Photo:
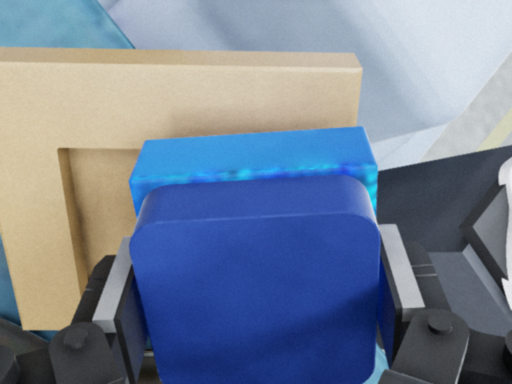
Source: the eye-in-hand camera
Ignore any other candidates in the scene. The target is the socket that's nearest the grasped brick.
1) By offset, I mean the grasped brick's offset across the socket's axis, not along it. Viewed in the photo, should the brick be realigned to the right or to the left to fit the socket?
Left
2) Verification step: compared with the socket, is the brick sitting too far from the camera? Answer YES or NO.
NO
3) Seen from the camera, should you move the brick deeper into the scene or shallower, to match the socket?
Deeper
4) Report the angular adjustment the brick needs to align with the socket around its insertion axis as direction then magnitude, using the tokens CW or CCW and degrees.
CW 6
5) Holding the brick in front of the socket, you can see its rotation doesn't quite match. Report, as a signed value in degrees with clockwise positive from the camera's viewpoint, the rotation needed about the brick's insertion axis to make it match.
+6 degrees
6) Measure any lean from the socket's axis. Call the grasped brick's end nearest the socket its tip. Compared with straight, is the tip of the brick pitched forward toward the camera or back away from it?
The tip is pitched forward toward the camera.
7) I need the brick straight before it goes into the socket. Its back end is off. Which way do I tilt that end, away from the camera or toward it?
Toward the camera.
